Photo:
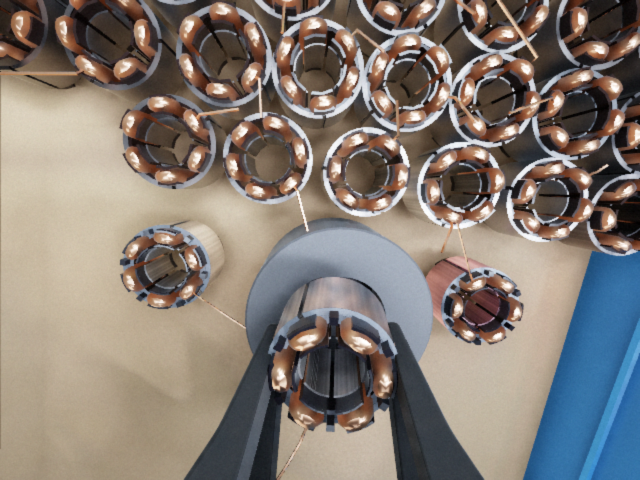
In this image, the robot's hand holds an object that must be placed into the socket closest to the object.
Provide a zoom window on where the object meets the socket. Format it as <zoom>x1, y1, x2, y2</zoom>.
<zoom>190, 160, 470, 440</zoom>
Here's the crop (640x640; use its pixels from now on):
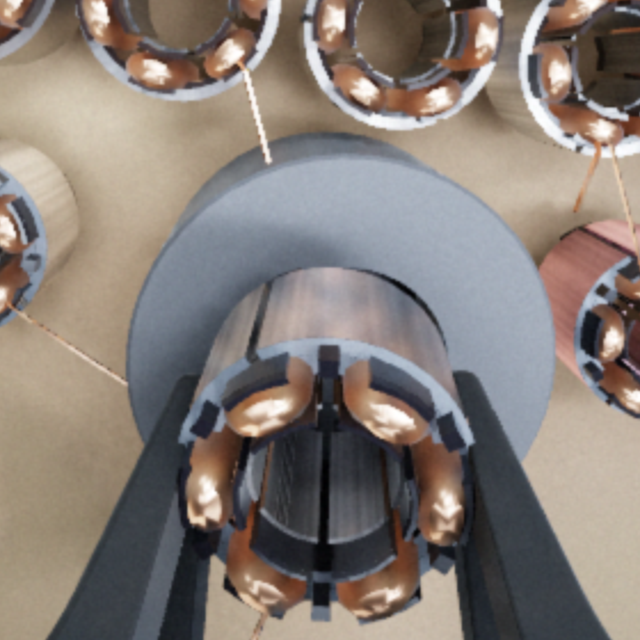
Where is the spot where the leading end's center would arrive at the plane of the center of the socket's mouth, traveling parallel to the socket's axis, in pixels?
(322,336)
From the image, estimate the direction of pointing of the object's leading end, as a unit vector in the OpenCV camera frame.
[0.06, -0.24, 0.97]
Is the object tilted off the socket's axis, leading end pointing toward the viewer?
Yes
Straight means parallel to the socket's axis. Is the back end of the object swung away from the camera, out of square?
Yes
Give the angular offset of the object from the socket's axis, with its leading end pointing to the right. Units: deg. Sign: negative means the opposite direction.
7
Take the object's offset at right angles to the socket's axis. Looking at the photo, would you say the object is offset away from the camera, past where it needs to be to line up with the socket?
No
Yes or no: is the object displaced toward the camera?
Yes
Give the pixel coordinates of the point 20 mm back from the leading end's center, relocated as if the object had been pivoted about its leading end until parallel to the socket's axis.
(342,428)
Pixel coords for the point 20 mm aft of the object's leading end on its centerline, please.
(326,437)
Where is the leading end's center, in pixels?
(328,364)
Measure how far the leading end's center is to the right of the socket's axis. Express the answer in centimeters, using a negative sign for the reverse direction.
-0.23
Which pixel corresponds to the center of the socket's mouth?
(344,369)
